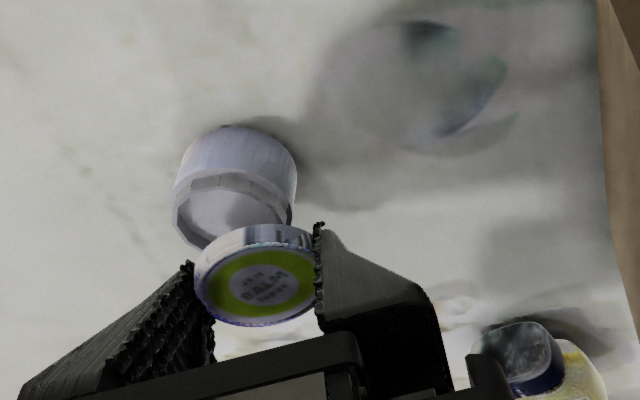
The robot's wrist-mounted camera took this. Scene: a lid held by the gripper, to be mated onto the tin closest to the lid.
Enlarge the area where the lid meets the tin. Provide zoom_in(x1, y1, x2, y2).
zoom_in(100, 20, 440, 360)
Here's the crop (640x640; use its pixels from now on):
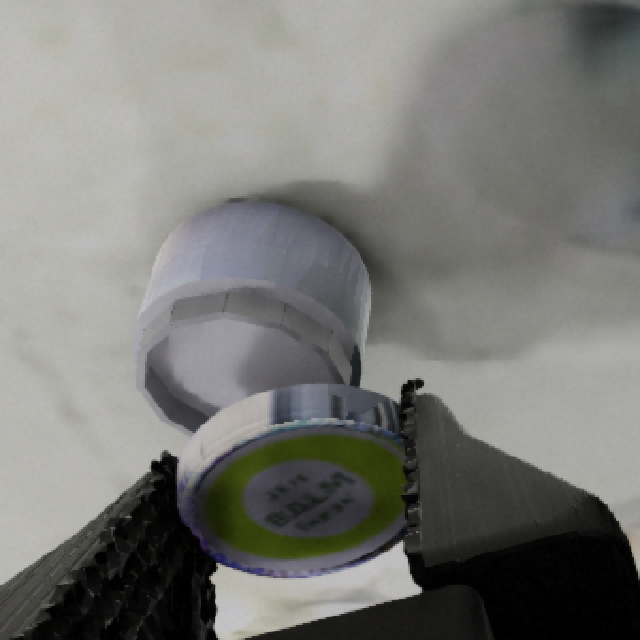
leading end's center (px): x=305, y=471
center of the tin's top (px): x=241, y=388
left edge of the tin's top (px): x=133, y=367
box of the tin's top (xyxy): [136, 314, 347, 453]
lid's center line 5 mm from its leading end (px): x=307, y=496
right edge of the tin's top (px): x=347, y=408
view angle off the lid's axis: 52°
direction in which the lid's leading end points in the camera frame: [-0.13, -0.71, 0.69]
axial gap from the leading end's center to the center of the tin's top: 12.2 mm
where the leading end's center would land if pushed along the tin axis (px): x=315, y=412
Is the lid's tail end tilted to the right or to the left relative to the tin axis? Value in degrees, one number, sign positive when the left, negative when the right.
-11
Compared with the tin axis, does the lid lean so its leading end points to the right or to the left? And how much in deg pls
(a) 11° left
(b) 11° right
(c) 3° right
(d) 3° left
a
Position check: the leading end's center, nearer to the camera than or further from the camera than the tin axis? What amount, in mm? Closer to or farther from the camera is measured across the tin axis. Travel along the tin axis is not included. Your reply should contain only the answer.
further, 2.6 mm
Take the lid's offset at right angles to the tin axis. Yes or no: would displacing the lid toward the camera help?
Yes
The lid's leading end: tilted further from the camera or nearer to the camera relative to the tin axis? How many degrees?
further, 4°
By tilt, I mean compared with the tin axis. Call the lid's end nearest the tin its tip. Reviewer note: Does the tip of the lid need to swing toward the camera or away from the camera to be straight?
The tip needs to swing 4° toward the camera.
